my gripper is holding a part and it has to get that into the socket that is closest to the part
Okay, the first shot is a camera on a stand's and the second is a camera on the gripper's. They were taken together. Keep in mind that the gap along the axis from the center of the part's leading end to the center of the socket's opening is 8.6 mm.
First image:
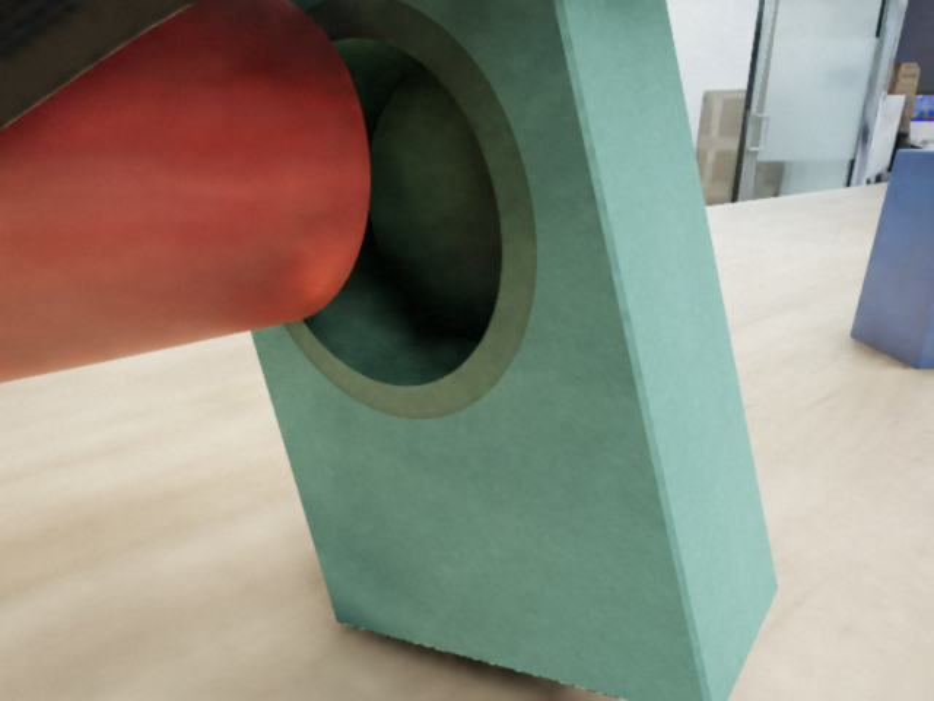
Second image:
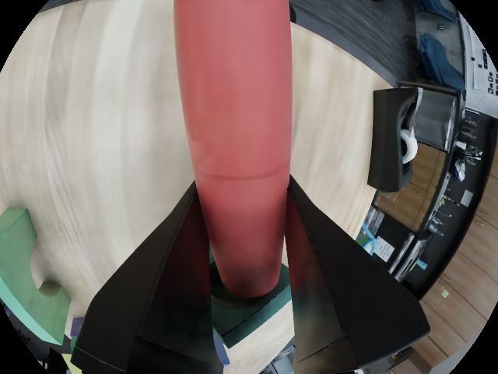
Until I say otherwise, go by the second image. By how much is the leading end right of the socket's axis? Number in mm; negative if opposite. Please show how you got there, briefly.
Leading end at (249, 272), socket at (234, 276)
Gap along the axis ≈ 8.6 mm
Pushed straight in, it lands at (250, 279)
Its miss has a component of 15.2 px right
Scale that way ≈ 1.46 px/mm
Offset = 15.2 / 1.46 = 10.4 mm
Final answer: 10.4
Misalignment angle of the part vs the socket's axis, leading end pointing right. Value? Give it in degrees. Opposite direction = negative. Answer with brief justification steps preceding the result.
Leading end at (249, 272)
50 mm back along its center line: (244, 213)
If it were straight, that would be at (244, 207)
The difference has a component of 1.0 px left
At about 2.09 px/mm, that's 1.0 / 2.09 = 0.5 mm
Its back end leans asin(0.5 / 50) = 1° that way, so its leading end points right
Final answer: 1
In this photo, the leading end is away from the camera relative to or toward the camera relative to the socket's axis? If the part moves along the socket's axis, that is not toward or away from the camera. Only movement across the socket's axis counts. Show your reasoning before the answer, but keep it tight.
The second image: leading end at (249, 272), socket at (234, 276)
The first image: leading end at (262, 167), socket at (365, 223)
Let g be the gap along the axis, d the offset away from the second image's camera, and s the offset to the right in the second image
s ≈ 10.4 mm
In the second image it looks 1.2 mm out along the axis: 0.61 g + 0.79 d - 0.05 s = 1.2
In the first image it looks -8.7 mm across the axis (down is positive): 0.89 d - 0.46 s = -8.7
Solving: g = 8.5 mm, d = -4.4 mm
Final answer: Toward
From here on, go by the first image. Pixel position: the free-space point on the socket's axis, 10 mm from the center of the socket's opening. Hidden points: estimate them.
(304, 233)
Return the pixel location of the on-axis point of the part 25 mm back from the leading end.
(40, 156)
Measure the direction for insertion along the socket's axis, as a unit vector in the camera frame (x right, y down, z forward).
[0.60, -0.26, 0.75]
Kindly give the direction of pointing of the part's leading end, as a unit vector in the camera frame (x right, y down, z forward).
[0.57, -0.19, 0.80]
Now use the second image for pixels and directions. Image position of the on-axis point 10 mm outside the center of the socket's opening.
(232, 267)
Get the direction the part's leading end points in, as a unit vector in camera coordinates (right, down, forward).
[0.05, 0.85, 0.52]
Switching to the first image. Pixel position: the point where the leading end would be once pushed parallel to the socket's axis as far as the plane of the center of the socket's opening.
(316, 163)
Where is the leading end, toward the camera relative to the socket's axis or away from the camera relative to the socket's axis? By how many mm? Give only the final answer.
Away, 7.8 mm
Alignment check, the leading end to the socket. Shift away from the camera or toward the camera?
Toward
